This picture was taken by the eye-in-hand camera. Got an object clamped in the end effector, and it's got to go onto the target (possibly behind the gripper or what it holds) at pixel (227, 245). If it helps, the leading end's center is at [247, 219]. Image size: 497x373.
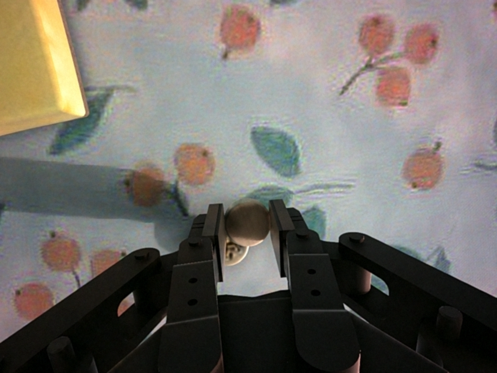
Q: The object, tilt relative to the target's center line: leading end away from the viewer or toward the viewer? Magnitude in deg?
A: Toward, 3 degrees
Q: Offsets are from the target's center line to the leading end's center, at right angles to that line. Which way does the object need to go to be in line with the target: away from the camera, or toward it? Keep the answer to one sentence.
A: It needs to go away from the camera.
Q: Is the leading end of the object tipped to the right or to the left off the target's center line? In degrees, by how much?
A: Right, 4 degrees
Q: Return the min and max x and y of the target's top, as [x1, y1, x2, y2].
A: [205, 224, 248, 266]
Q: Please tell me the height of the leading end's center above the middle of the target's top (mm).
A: 3 mm
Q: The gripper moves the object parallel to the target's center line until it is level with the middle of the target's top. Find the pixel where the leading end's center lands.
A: [246, 218]
